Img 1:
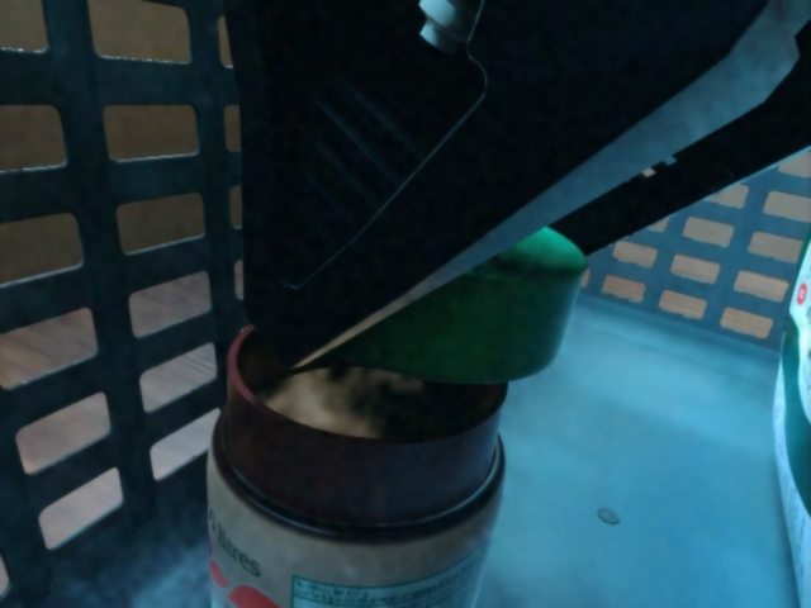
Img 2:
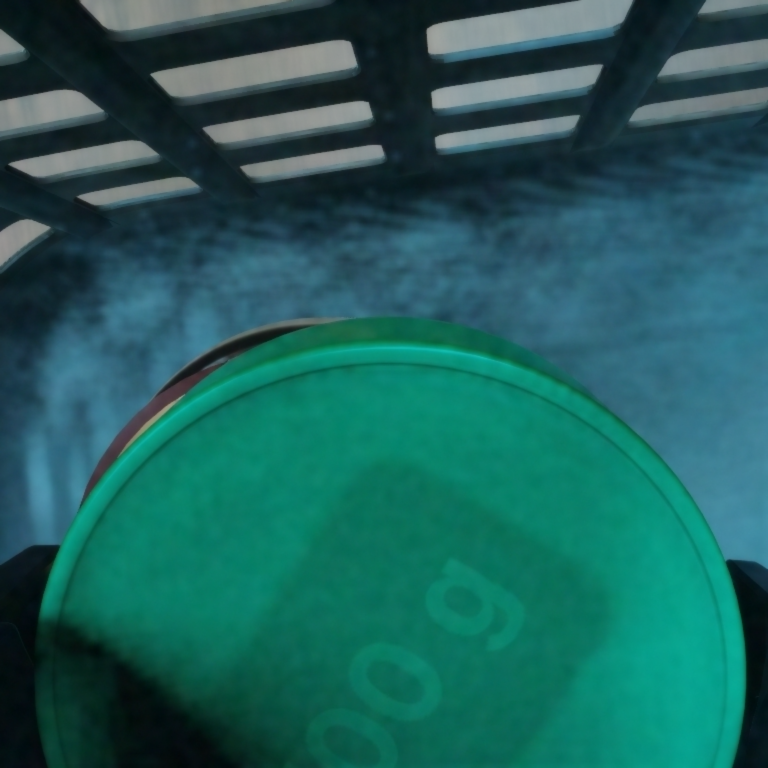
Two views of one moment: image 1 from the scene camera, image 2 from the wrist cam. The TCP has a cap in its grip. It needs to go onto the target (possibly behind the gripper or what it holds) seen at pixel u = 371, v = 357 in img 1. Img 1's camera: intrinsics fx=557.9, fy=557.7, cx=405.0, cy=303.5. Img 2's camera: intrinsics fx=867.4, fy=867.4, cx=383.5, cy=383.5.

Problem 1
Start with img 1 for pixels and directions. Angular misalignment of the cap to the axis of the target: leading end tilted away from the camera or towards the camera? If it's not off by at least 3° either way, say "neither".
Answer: neither
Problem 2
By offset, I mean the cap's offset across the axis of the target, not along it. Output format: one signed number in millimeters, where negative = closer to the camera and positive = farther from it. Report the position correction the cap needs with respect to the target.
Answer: -10.2
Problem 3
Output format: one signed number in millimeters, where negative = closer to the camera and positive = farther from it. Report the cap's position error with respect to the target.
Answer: 10.2
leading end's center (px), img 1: [411, 300]
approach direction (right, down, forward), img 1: [-0.12, 0.91, 0.39]
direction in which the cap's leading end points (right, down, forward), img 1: [-0.22, 0.90, 0.39]
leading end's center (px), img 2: [388, 609]
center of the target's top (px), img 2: [295, 583]
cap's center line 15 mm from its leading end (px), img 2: [389, 672]
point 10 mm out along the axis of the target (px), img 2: [281, 609]
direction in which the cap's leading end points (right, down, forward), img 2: [0.00, -0.15, 0.99]
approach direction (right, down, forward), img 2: [0.07, -0.08, 0.99]
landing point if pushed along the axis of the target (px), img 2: [393, 583]
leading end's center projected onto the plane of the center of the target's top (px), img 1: [406, 339]
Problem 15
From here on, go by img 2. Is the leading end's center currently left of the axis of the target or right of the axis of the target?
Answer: right
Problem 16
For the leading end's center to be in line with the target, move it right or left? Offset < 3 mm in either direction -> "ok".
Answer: left
